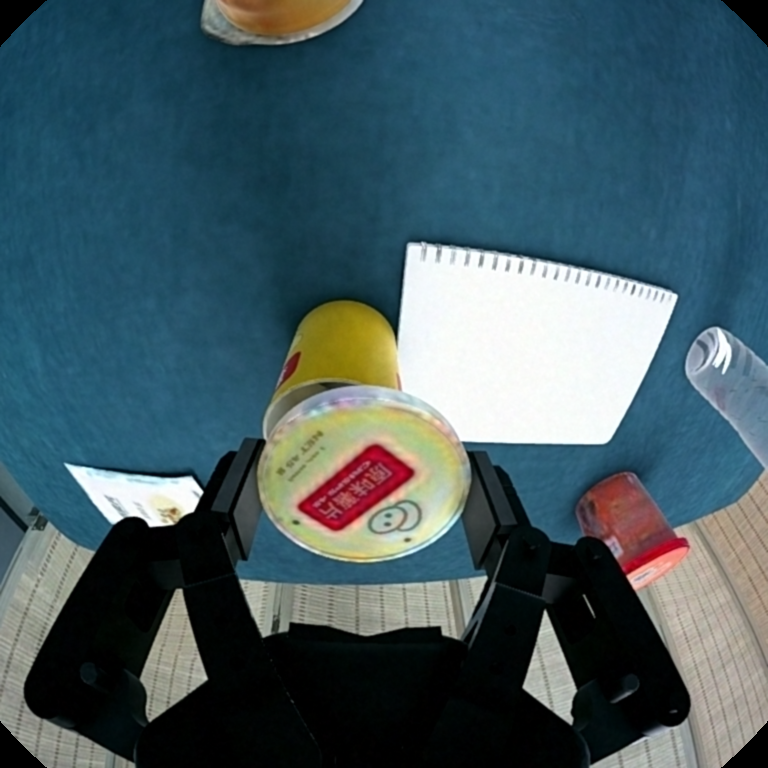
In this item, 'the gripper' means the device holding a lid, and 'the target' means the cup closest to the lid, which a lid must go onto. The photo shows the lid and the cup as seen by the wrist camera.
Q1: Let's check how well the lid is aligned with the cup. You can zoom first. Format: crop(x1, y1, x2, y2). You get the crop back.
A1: crop(170, 200, 620, 650)
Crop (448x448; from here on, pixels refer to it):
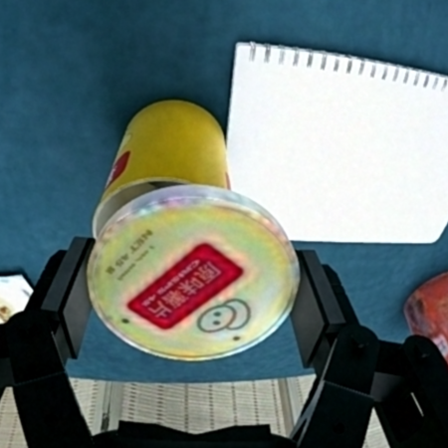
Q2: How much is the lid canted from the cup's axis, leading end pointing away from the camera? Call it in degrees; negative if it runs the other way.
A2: 12
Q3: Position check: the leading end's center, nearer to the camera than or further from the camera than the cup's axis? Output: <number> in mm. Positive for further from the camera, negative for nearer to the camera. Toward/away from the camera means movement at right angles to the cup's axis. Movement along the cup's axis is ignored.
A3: -16.9
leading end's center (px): (193, 278)
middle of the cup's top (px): (165, 239)
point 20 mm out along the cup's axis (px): (162, 273)
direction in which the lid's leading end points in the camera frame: [-0.06, -0.40, 0.92]
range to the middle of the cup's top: 15.9 cm
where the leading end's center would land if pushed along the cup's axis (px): (193, 212)
